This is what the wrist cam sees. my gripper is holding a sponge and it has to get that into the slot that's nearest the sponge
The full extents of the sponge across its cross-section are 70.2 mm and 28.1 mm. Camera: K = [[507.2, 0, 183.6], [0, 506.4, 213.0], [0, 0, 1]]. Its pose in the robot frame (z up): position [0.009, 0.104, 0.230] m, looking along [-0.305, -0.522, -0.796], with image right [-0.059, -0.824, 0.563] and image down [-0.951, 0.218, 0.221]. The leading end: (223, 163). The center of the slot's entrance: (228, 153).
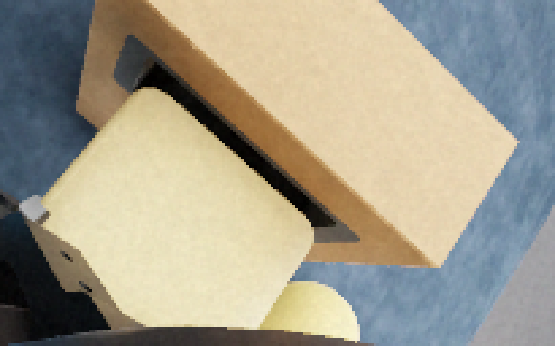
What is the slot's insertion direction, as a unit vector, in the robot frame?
[0.63, -0.78, 0.00]
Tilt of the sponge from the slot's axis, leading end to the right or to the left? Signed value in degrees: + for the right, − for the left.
-1
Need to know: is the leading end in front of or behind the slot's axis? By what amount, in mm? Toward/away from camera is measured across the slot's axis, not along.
Hard to tell from this view: somewhere between 8 mm in front and 3 mm behind. I'd look again from closer, or from another side.
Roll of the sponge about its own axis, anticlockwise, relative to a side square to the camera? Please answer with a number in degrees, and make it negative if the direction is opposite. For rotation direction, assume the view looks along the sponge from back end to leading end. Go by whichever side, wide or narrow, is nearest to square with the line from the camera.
-11
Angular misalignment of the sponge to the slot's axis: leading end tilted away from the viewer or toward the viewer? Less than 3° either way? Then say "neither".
neither
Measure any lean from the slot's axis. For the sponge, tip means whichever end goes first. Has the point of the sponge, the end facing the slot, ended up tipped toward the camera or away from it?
Away from it
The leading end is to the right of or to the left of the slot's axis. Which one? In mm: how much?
0 mm
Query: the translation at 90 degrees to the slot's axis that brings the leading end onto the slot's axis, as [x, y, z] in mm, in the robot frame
[0.5, 0.4, 0.0]
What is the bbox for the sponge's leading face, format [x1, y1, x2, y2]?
[136, 81, 317, 227]
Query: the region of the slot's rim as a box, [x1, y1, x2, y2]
[130, 55, 339, 229]
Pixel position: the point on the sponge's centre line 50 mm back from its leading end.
(126, 291)
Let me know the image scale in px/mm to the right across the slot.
3.1
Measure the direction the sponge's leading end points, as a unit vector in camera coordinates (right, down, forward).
[0.59, -0.77, 0.24]
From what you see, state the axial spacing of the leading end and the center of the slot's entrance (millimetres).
3 mm
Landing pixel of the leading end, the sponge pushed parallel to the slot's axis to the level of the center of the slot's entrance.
(229, 155)
